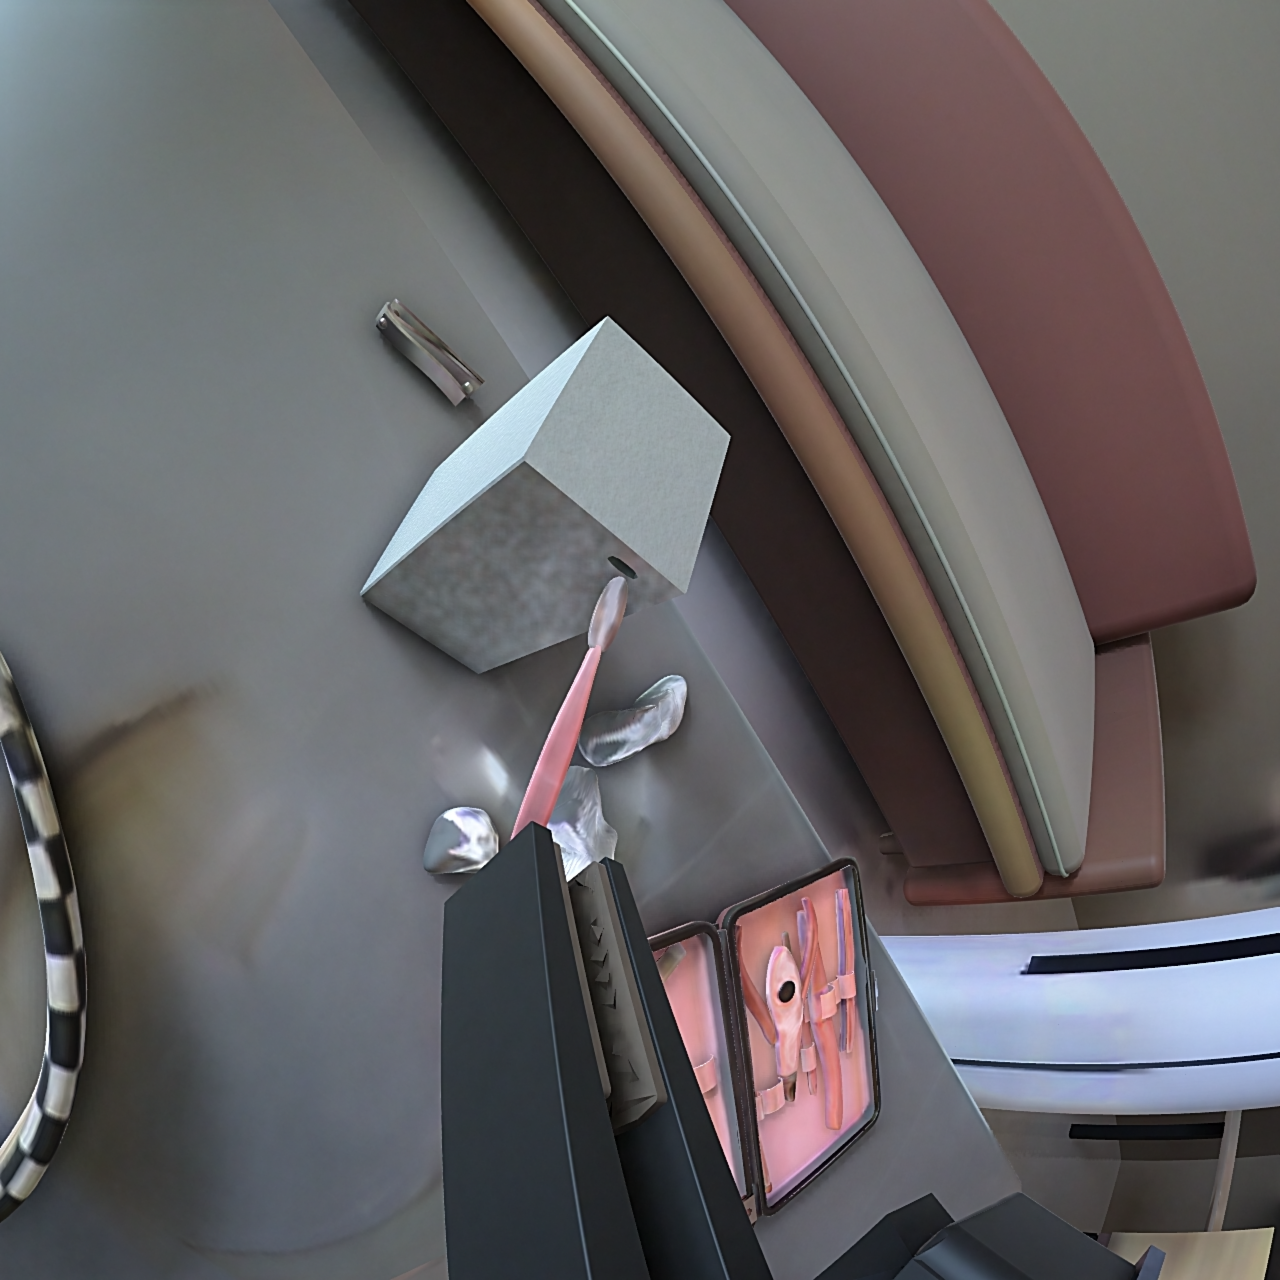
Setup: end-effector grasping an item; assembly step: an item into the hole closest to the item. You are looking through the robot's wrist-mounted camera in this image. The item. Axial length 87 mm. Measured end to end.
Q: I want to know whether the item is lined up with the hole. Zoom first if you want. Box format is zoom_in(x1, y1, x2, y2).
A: zoom_in(490, 520, 690, 720)
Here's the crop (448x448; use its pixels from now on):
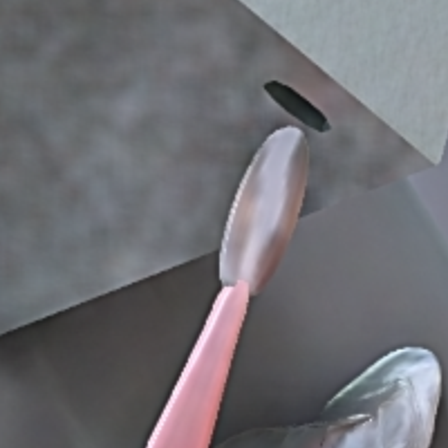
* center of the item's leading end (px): [294, 131]
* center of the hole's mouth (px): [298, 106]
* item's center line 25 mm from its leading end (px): [203, 379]
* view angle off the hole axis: 54°
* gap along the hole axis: 1.3 mm
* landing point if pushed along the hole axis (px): [298, 121]
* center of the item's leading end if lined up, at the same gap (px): [294, 117]
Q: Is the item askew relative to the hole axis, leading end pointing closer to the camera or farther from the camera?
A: closer
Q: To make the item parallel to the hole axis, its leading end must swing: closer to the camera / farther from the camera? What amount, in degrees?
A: farther, 11°
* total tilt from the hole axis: 11°
